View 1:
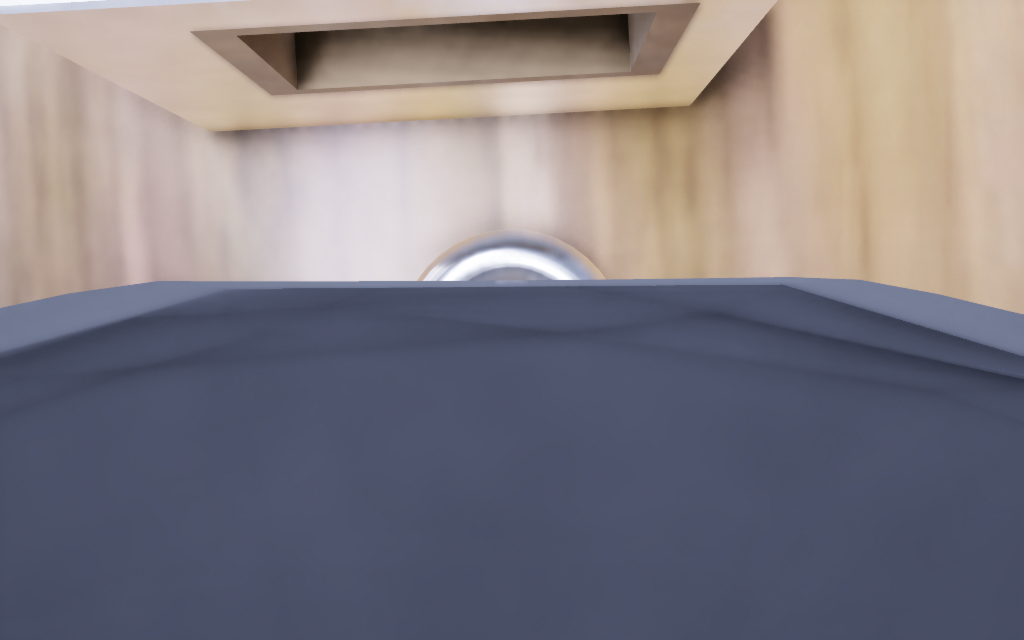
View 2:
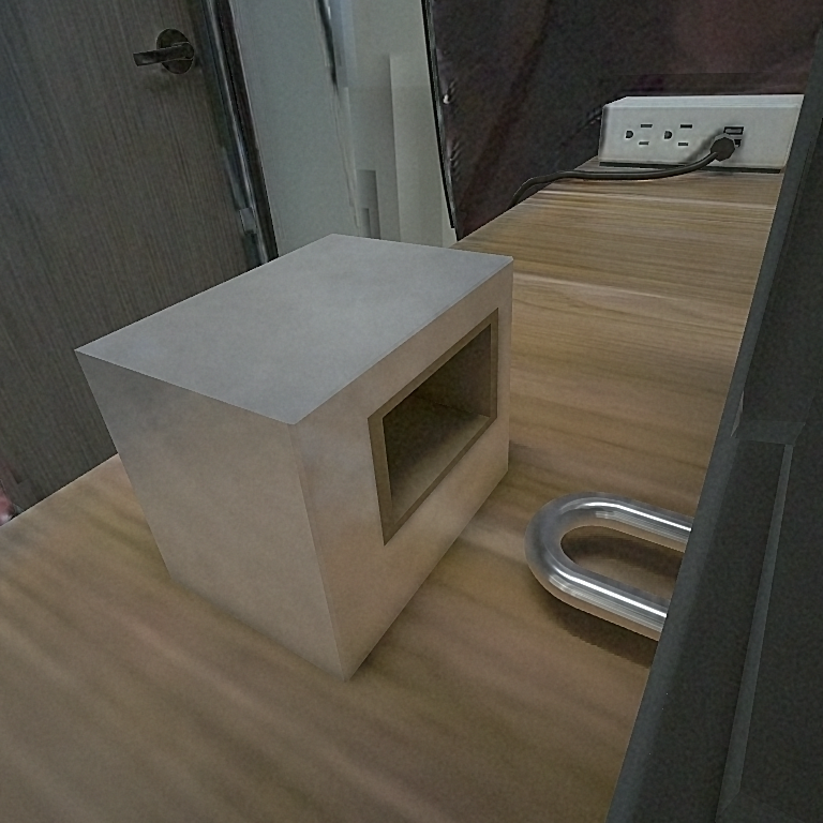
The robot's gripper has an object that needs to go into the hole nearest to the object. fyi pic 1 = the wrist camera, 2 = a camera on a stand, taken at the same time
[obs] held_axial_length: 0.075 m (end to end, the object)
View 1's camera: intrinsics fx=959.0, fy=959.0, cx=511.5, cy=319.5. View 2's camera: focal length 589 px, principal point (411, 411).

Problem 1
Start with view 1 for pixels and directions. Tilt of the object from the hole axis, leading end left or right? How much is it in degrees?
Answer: 0 deg
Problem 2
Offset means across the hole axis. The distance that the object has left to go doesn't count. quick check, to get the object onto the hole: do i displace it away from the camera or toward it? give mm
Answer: toward the camera, 26 mm
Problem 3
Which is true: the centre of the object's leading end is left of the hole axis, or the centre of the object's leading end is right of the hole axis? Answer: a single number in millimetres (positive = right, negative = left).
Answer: 5
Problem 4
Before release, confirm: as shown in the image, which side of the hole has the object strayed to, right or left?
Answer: Right
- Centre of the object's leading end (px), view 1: (505, 229)
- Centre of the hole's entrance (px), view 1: (455, 55)
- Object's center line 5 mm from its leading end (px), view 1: (507, 263)
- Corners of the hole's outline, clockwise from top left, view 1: (236, 35), (657, 12), (630, 71), (297, 89)
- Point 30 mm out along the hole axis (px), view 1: (468, 308)
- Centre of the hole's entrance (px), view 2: (445, 417)
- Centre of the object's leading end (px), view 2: (529, 523)
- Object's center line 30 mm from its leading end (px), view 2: (665, 570)
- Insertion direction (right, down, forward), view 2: [-0.84, -0.25, 0.48]
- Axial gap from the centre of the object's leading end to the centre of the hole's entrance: 19 mm
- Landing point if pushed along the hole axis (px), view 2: (458, 497)
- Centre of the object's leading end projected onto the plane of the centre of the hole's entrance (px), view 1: (498, 99)
